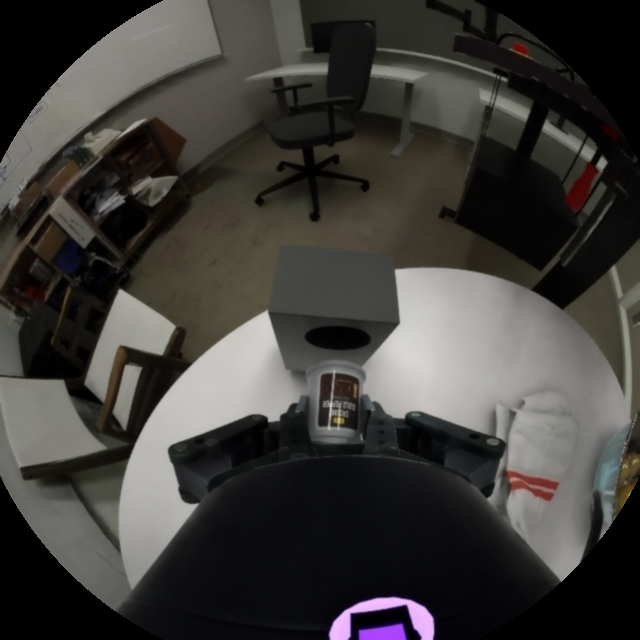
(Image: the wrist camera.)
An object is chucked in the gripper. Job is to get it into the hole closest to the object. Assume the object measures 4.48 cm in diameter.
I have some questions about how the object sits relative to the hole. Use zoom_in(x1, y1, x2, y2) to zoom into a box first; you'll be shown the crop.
zoom_in(200, 270, 390, 460)
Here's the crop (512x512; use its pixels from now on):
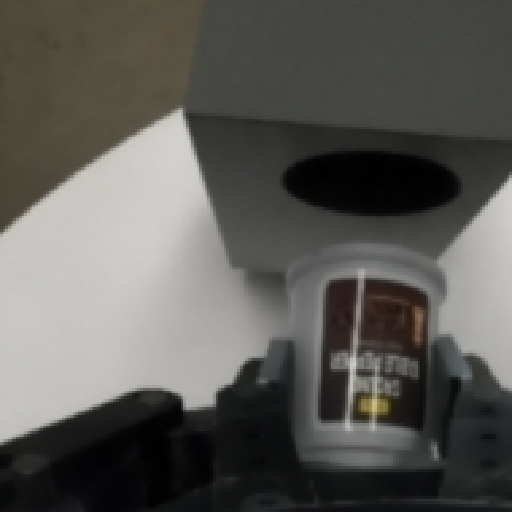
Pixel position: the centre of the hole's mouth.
(371, 187)
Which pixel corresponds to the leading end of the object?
(367, 282)
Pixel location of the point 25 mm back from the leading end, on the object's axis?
(362, 366)
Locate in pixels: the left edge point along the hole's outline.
(281, 183)
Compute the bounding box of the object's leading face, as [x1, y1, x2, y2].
[287, 240, 447, 315]
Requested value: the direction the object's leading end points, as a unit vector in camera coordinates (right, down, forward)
[0.08, -0.76, 0.64]
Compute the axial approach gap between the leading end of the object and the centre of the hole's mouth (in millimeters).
18.8
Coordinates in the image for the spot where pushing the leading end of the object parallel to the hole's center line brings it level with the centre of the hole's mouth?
(370, 217)
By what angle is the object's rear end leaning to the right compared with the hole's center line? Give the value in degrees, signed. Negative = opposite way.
0
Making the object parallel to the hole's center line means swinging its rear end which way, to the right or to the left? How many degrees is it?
0°
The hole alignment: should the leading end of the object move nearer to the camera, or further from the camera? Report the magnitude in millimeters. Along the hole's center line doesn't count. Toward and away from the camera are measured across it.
24.6 mm nearer
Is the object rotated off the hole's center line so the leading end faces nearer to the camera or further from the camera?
Further
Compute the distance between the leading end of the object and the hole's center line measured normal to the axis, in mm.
24.6
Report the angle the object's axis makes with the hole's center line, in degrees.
15
